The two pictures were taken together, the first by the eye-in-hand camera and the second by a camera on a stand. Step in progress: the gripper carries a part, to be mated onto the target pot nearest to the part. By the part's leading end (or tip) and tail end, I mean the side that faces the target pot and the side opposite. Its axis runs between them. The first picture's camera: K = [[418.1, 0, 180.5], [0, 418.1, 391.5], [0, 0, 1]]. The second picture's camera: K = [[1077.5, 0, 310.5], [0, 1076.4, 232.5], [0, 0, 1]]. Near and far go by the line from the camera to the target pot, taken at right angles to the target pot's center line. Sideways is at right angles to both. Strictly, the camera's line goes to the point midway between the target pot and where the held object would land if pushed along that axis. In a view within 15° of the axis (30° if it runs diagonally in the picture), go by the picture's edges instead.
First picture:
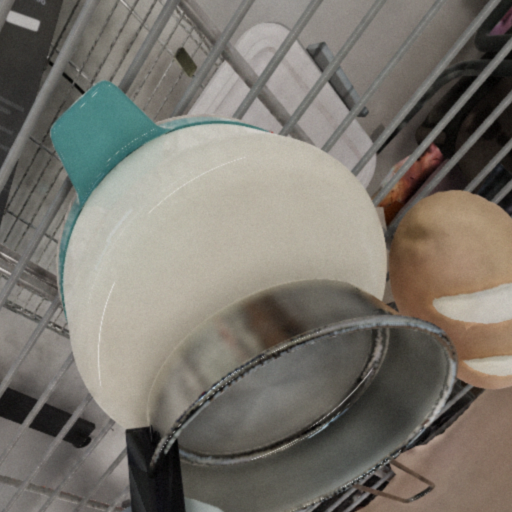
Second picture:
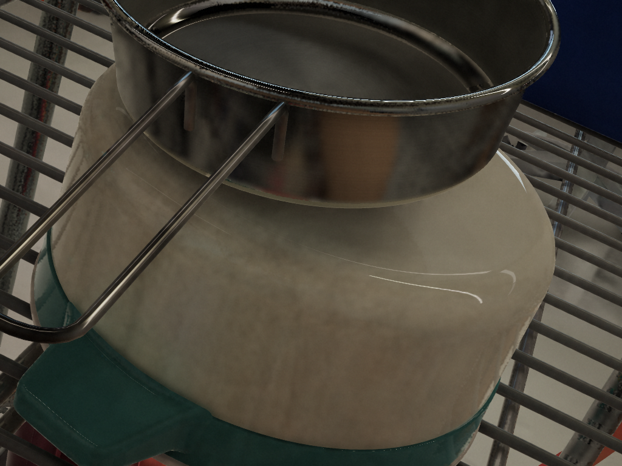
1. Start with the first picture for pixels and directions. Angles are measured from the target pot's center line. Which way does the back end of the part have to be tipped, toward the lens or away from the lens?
Toward the lens
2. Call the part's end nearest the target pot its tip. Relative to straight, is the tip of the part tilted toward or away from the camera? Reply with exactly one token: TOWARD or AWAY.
TOWARD
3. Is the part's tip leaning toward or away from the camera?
It's leaning toward the camera.
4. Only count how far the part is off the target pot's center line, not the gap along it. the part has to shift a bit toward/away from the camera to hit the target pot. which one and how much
toward, 13 mm
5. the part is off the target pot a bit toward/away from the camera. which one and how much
away, 13 mm
